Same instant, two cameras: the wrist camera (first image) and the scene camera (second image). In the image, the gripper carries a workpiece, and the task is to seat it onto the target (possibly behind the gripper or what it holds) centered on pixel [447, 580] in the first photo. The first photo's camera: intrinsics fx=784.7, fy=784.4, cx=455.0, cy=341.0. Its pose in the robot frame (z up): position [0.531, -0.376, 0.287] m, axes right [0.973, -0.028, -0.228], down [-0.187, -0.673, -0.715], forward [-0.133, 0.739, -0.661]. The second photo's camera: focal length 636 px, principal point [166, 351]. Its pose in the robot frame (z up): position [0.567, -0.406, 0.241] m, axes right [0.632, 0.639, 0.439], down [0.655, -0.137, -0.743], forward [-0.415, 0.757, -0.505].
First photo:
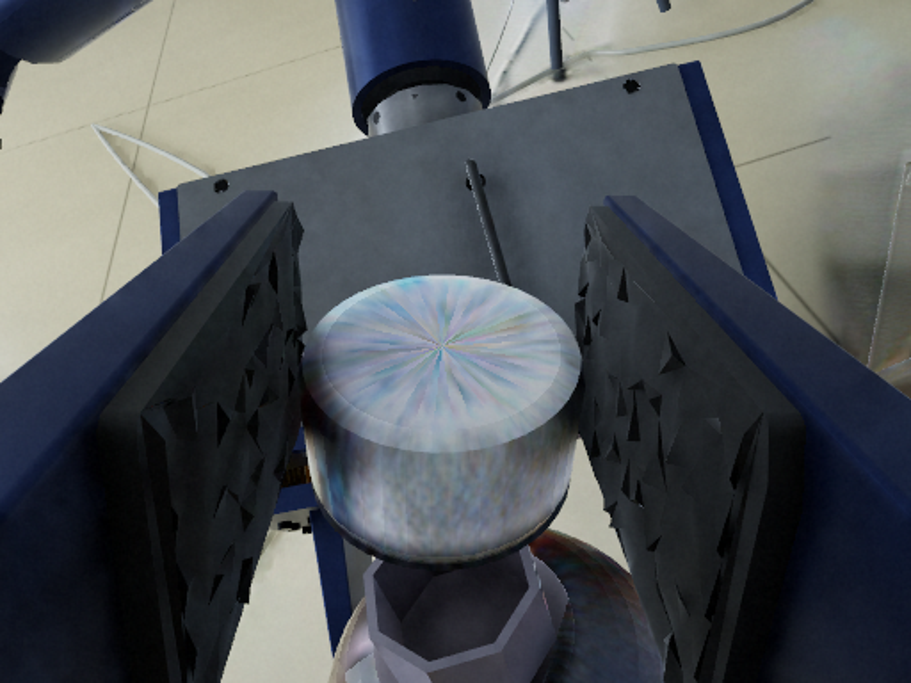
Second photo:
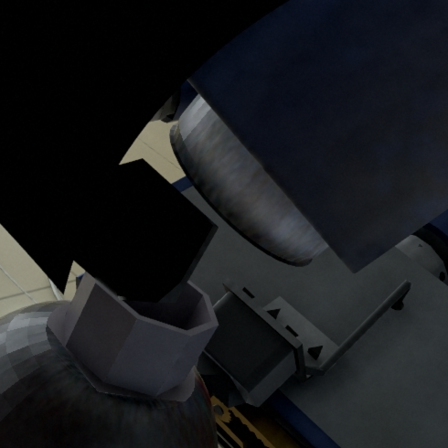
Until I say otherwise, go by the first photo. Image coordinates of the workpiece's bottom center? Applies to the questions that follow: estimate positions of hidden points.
[441, 461]

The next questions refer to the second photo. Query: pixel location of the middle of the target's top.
[156, 289]

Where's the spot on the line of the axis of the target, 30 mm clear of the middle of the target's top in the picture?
[236, 142]

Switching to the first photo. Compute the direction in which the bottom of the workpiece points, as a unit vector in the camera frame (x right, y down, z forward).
[0.00, 0.78, 0.62]

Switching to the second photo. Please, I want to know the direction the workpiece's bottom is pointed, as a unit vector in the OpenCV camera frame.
[-0.62, 0.58, 0.54]

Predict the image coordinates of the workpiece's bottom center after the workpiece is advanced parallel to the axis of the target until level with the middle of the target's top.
[180, 304]

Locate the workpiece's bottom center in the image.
[244, 192]

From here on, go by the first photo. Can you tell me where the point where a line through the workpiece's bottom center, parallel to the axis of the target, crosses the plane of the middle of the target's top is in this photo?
[481, 563]

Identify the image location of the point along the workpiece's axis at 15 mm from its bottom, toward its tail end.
[440, 369]

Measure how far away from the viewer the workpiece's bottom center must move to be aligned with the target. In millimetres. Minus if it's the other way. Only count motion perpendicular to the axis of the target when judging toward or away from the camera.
-0.3

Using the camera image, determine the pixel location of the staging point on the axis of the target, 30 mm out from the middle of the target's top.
[388, 449]

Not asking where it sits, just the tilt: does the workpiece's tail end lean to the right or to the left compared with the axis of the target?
right

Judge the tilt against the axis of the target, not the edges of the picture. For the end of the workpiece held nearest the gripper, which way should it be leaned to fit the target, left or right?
left

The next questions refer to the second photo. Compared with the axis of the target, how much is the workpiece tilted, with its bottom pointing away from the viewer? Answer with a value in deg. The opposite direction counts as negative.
4

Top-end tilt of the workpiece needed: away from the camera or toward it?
The top end needs tilting 4° away from the camera.
